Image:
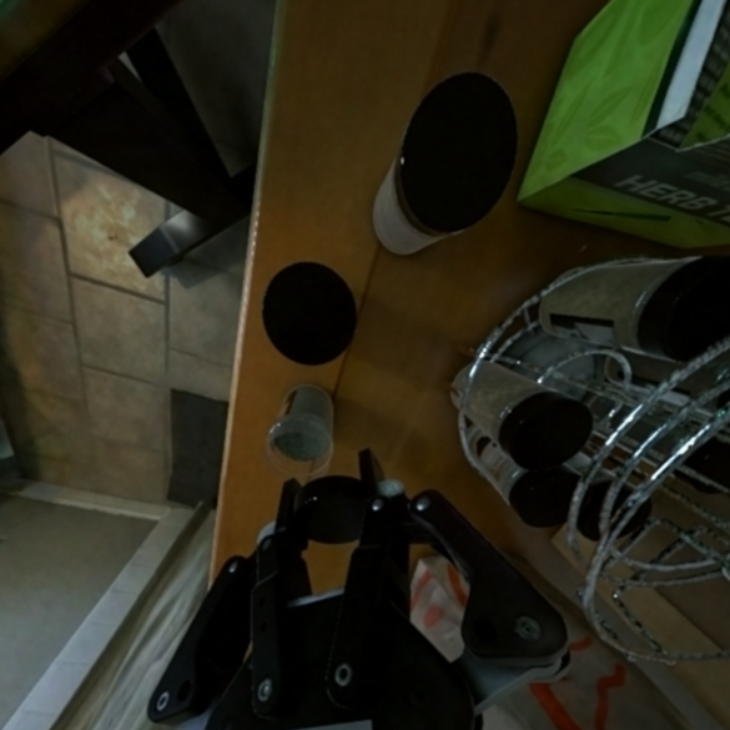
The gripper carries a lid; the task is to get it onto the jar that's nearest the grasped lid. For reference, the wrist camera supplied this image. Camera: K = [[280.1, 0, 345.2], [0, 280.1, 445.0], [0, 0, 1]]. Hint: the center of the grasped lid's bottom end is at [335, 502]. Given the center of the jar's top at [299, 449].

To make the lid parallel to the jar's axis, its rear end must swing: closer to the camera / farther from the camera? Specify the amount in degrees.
closer, 11 degrees

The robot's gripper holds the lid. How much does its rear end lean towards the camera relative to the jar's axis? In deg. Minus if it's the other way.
-11

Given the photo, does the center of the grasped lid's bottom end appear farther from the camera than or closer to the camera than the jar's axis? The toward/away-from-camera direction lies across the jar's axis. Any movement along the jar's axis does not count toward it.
farther

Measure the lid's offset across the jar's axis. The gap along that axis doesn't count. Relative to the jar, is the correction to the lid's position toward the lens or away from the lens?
Toward the lens

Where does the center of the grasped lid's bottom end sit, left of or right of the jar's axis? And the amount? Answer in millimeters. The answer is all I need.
right, 24.4 mm

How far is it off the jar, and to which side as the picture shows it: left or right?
24.4 mm to the right

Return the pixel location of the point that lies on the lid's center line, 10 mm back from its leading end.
[336, 518]

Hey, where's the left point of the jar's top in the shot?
[265, 446]

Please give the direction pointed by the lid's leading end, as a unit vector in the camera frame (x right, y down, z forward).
[-0.05, -0.65, 0.76]

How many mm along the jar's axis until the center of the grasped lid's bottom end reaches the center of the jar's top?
40.3 mm

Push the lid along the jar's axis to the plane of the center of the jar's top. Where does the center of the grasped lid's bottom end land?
[335, 463]
